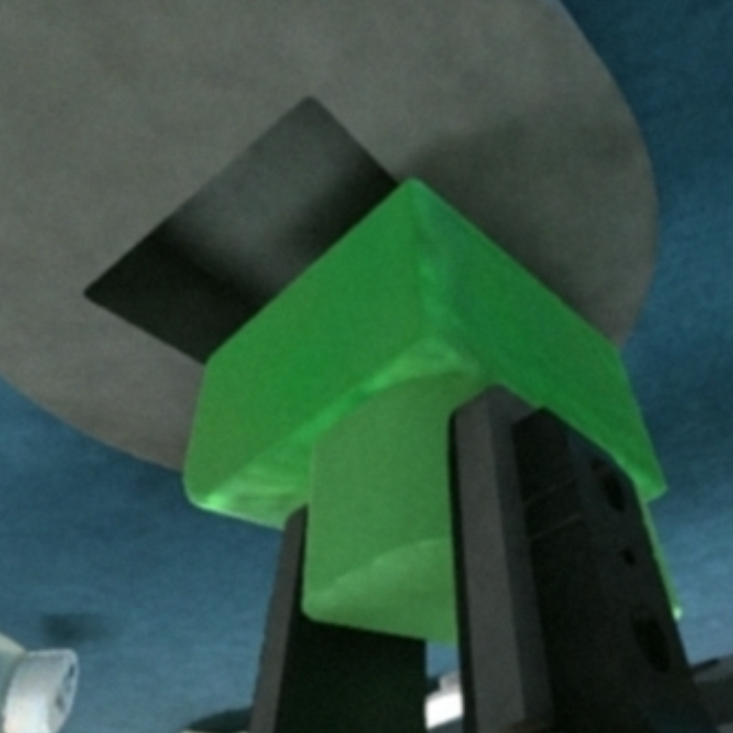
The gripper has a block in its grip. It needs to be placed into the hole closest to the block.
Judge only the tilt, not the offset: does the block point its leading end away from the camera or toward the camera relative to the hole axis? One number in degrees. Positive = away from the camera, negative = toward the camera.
-3

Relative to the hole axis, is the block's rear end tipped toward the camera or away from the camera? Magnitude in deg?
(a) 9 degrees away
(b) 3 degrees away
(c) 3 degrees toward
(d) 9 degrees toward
b

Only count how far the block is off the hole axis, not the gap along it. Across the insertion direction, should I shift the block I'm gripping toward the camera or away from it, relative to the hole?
I should shift it toward the camera.

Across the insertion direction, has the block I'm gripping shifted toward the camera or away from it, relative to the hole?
It has shifted away from the camera.

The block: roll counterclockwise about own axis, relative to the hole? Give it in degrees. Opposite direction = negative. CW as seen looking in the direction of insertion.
6

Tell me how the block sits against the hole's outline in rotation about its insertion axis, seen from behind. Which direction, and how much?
Counterclockwise, 6 degrees

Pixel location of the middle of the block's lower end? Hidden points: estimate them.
[424, 351]

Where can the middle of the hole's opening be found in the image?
[326, 310]

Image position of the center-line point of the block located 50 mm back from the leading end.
[444, 583]

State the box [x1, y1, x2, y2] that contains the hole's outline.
[78, 91, 533, 440]

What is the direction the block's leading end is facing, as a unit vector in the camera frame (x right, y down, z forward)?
[-0.14, -0.76, 0.64]

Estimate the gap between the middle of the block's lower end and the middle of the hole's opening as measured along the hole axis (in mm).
5.8 mm

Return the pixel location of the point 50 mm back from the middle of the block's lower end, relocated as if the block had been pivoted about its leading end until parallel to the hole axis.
[443, 576]

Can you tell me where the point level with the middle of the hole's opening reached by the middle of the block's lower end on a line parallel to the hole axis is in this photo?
[423, 332]
